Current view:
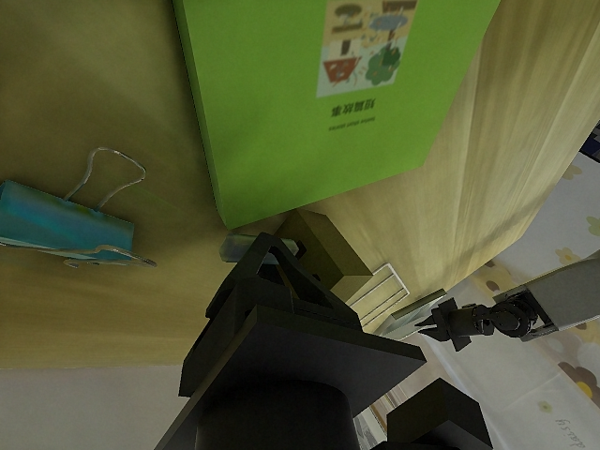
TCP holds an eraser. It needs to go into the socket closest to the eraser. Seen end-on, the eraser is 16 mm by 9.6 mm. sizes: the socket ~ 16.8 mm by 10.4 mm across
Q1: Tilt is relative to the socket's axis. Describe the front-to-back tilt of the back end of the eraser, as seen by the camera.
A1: Leaning away from the camera

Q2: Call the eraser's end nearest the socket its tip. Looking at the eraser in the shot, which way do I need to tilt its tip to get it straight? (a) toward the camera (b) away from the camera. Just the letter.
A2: b

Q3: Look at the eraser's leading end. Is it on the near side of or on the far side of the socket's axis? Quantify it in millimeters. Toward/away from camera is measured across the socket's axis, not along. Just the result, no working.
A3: far side, 1.5 mm

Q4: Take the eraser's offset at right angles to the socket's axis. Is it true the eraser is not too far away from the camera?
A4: No
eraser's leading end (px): [291, 252]
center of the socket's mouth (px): [296, 253]
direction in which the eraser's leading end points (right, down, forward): [0.76, 0.12, 0.64]
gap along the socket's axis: 2.8 mm
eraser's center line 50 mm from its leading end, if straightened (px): [232, 247]
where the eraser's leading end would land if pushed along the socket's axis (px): [294, 252]
